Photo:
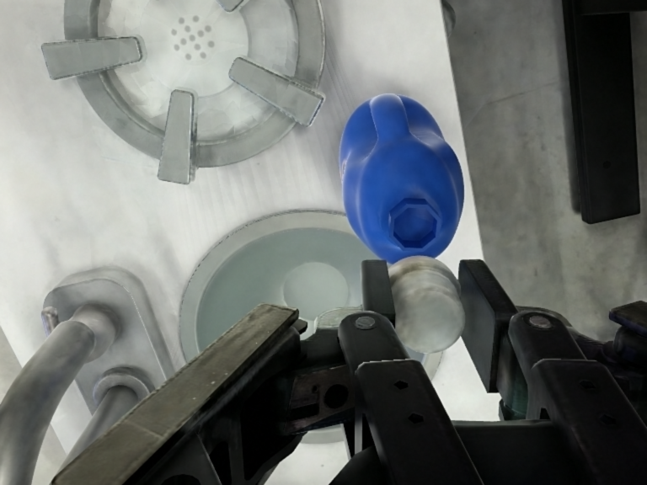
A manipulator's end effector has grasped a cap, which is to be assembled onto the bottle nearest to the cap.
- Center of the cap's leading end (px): (417, 293)
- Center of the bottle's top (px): (415, 228)
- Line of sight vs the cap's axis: 20.1°
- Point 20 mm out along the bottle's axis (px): (422, 248)
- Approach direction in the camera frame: [0.03, -0.36, 0.93]
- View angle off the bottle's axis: 20.8°
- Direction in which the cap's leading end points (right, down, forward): [0.02, -0.23, 0.97]
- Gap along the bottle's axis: 40.5 mm
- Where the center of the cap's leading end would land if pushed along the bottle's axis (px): (404, 246)
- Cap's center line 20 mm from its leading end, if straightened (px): (426, 325)

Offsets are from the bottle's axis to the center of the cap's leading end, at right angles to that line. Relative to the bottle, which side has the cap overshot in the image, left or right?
Left

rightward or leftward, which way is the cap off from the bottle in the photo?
leftward

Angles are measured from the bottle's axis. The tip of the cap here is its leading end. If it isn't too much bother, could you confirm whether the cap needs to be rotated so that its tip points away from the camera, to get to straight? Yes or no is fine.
No

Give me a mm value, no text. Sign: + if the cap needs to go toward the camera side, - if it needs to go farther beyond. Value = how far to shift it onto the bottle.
5.4
